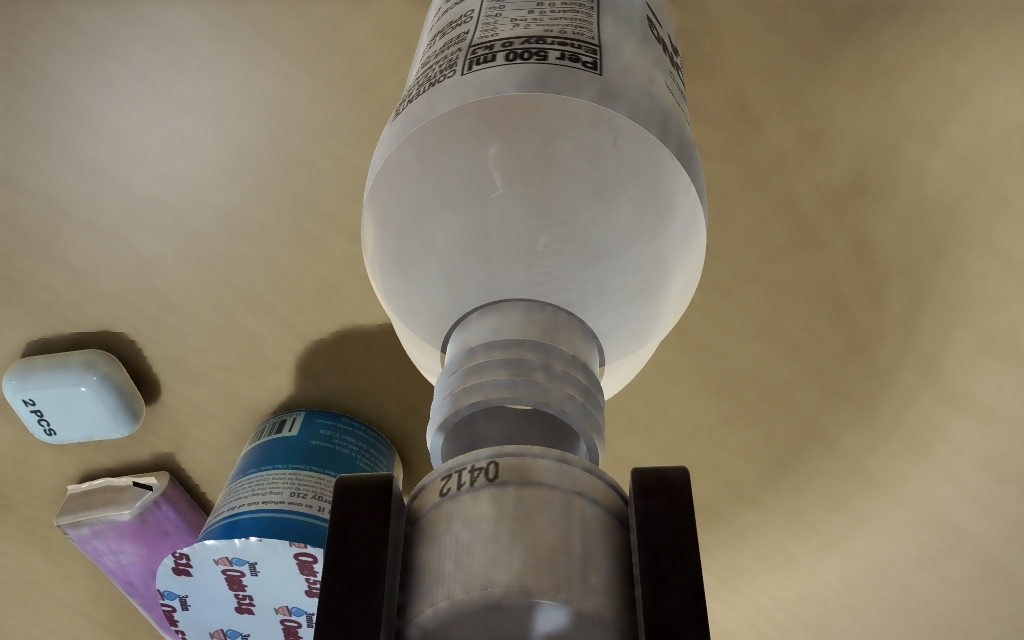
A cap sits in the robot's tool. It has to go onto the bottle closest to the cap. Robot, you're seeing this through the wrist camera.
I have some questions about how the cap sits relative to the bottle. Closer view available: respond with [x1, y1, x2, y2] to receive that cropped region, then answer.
[340, 280, 700, 640]
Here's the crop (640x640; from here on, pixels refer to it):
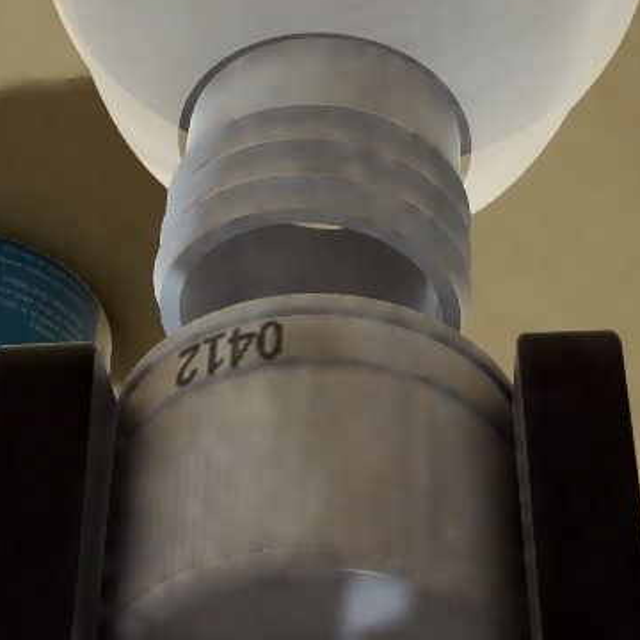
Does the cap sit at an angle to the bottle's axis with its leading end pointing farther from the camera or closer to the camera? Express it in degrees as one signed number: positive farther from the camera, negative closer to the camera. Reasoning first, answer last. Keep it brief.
If it were straight, the cap would be seen about 52° from end-on
It's seen about 47° from end-on
Its tail end leans 52 - 47 = 5° closer to the camera, so its leading end points farther from the camera
So: +5
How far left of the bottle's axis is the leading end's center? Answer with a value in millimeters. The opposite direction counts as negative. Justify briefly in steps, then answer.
Leading end at (318, 447), bottle at (309, 317)
Gap along the axis ≈ 13.3 mm
Pushed straight on, it lands at (327, 318)
Its miss has a component of 18.2 px right
Scale that way ≈ 12.09 px/mm
Offset = 18.2 / 12.09 = 1.5 mm
So: -1.5
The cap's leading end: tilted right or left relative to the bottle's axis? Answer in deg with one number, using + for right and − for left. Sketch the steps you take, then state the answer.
Leading end at (318, 447)
10 mm back along its center line: (316, 551)
If it were straight, that would be at (310, 558)
The difference has a component of 5.8 px right
At about 13.83 px/mm, that's 5.8 / 13.83 = 0.4 mm
Its tail end leans asin(0.4 / 10) = 2° that way, so its leading end points left
So: -2
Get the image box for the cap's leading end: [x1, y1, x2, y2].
[107, 290, 529, 585]
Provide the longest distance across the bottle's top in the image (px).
302
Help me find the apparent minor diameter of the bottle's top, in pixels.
205
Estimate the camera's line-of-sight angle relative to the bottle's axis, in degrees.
48
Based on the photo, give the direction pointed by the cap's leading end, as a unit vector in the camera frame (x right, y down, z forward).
[0.02, -0.57, 0.82]
